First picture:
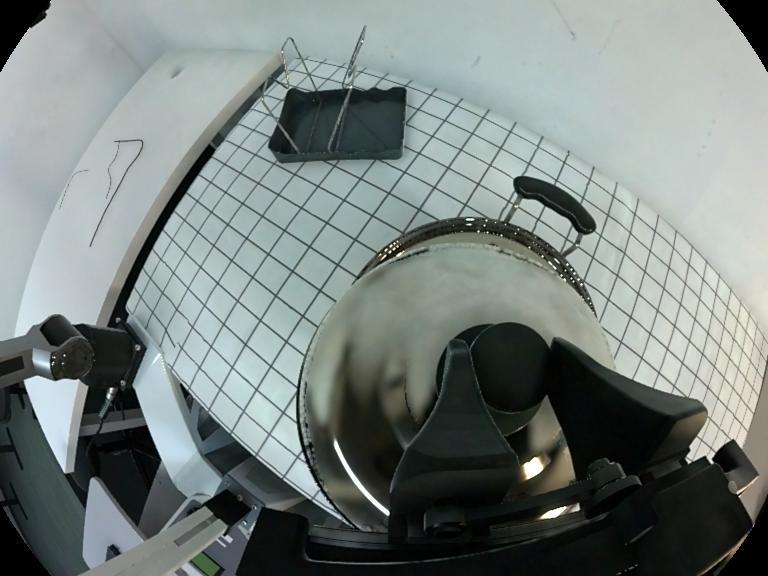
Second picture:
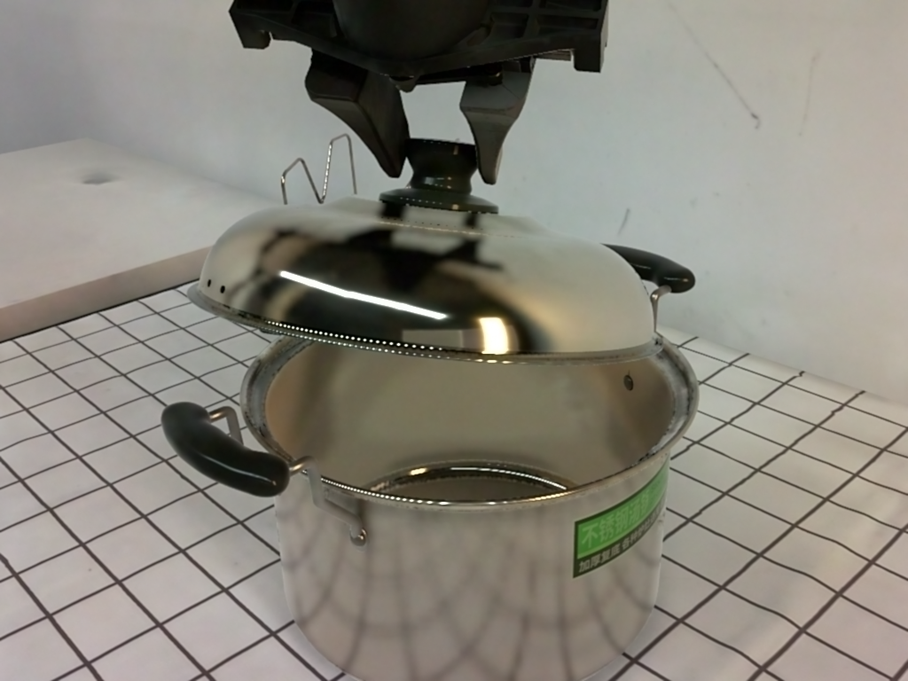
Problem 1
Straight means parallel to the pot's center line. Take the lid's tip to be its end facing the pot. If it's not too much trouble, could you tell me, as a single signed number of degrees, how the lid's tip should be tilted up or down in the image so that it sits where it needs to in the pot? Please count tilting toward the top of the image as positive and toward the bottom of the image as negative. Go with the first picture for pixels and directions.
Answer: +16.2°
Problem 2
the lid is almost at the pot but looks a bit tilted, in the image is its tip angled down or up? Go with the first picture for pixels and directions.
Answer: its tip is angled down.
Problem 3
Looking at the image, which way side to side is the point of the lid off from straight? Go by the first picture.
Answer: Left
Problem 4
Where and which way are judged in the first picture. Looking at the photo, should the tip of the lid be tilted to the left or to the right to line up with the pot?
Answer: To the right.
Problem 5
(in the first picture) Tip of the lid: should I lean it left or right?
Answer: Right.
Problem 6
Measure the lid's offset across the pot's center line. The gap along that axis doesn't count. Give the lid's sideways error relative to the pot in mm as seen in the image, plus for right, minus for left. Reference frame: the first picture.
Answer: -13.7 mm
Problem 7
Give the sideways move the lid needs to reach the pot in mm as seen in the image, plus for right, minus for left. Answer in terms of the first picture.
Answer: +13.7 mm
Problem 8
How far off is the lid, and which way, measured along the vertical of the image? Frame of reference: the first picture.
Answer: 24.1 mm toward the bottom
